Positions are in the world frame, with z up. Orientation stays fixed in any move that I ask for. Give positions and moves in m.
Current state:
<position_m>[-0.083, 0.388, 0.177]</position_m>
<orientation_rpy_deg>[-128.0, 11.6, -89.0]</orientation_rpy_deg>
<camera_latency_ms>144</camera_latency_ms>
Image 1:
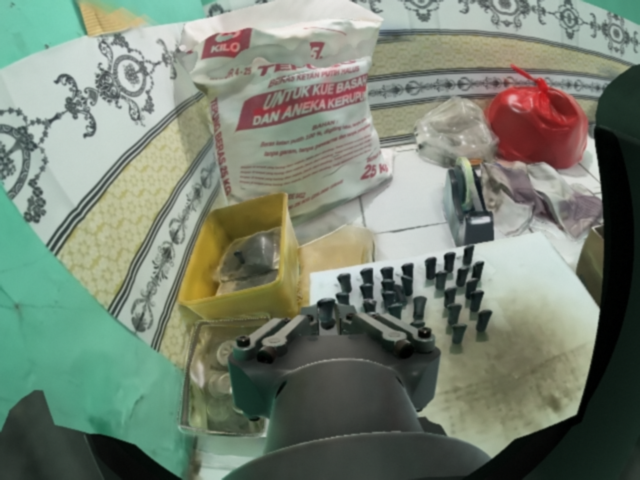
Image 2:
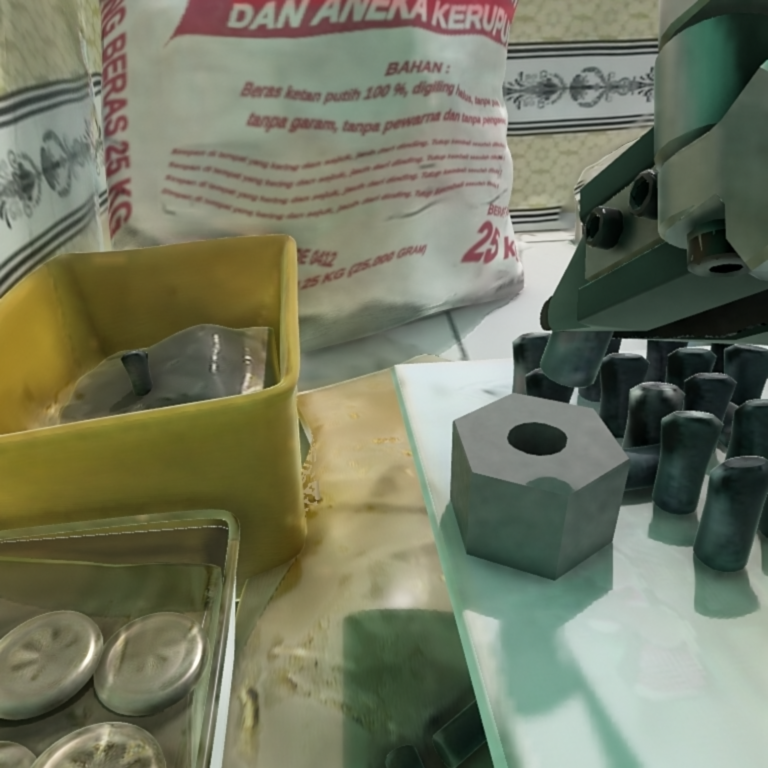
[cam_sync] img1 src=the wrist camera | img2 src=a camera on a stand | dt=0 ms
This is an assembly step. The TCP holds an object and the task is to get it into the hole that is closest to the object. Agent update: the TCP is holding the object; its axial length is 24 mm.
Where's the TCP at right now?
[-0.083, 0.388, 0.177]
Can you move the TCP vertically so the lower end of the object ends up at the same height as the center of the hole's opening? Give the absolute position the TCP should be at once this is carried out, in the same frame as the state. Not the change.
[-0.083, 0.388, 0.156]
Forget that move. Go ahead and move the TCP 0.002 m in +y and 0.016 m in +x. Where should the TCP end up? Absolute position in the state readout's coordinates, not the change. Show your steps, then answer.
Now at [-0.083, 0.388, 0.177]
Move by [0.016, 0.002, 0.000]
x: -0.083 + 0.016 = -0.067
y: 0.388 + 0.002 = 0.390
z: 0.177 + 0.000 = 0.177
Answer: [-0.067, 0.390, 0.177]
